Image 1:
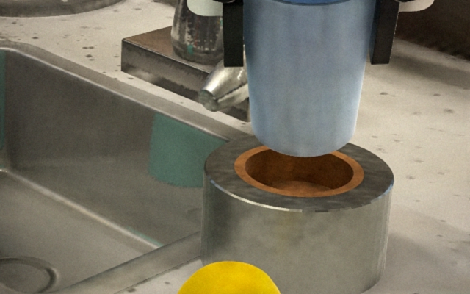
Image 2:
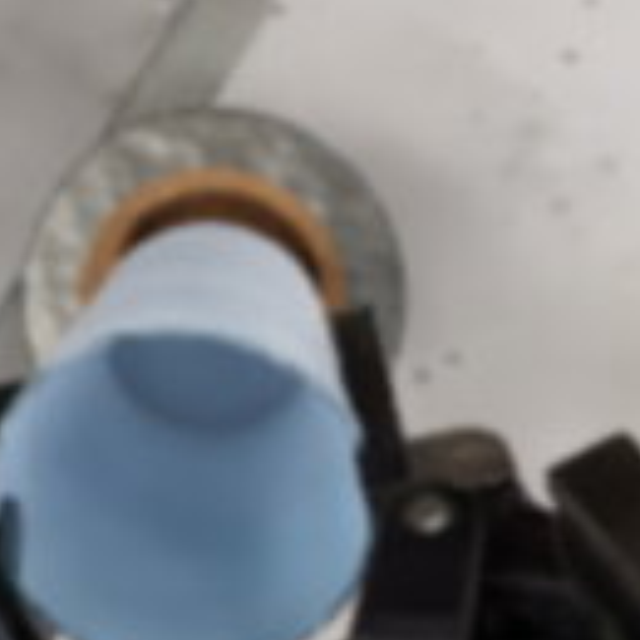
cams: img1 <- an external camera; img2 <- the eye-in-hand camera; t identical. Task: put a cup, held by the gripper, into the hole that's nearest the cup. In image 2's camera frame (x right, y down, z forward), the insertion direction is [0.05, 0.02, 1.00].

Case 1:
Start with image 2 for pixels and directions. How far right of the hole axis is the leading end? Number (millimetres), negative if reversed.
0.8

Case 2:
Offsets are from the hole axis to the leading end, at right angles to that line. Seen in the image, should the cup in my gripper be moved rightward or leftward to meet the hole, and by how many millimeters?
Leftward, 0.8 mm

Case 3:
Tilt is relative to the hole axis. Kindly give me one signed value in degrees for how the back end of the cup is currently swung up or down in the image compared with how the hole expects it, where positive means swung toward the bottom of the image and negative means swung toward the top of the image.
+14°

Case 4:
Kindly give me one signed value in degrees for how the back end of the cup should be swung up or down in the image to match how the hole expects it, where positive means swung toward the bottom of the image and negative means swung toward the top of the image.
-14°

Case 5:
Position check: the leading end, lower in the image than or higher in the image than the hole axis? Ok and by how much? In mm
3.6 mm lower

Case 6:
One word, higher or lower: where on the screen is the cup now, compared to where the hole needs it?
lower
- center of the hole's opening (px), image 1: [299, 169]
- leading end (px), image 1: [303, 126]
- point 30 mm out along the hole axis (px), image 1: [304, 93]
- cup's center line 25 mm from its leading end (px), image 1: [305, 69]
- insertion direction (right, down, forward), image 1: [-0.05, 0.92, 0.39]
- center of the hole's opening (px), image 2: [211, 300]
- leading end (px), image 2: [210, 329]
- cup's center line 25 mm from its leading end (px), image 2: [200, 385]
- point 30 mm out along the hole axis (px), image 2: [201, 313]
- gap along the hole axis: 18.6 mm
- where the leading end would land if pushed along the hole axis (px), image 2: [216, 320]
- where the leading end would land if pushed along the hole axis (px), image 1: [299, 173]

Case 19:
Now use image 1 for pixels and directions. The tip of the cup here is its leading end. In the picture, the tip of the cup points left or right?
right

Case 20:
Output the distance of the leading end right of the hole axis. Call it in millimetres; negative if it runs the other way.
0.3
